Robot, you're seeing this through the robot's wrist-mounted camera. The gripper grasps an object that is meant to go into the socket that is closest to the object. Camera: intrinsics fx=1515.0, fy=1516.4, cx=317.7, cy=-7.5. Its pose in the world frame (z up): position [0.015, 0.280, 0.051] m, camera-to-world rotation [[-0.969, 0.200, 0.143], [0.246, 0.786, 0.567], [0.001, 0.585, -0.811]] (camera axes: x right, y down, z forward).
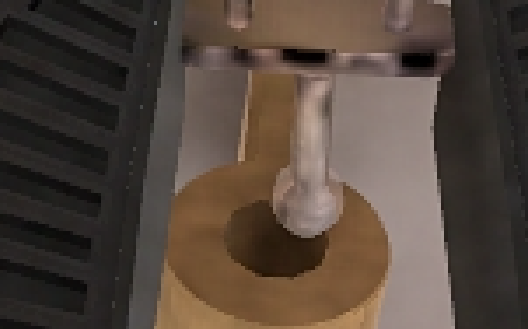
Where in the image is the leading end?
[306, 223]
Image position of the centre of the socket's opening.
[275, 237]
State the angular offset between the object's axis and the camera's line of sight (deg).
41.6
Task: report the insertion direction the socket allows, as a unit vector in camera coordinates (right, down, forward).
[-0.13, 0.80, 0.58]
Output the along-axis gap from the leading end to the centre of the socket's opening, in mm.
2.3
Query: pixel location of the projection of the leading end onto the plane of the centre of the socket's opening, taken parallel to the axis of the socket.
[303, 238]
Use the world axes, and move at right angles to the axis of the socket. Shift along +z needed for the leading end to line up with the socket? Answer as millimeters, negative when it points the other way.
0.3
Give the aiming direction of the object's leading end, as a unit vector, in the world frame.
[0.29, 0.96, -0.07]
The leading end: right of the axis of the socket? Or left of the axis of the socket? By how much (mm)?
3.0 mm right
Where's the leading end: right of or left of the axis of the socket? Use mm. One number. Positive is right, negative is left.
3.0
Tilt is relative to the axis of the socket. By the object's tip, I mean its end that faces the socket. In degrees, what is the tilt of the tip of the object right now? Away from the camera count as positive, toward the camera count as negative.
+4.5°
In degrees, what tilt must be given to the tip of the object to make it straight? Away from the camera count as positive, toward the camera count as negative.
-4.5°
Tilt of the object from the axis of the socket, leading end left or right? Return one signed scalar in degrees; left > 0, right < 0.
-4.4
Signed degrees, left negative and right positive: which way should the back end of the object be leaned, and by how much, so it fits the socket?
+4.4°
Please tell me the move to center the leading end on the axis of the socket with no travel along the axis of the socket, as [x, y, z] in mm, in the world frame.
[2.8, -1.1, 0.3]
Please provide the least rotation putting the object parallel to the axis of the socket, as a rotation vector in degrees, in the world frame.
[4, -1, -5]
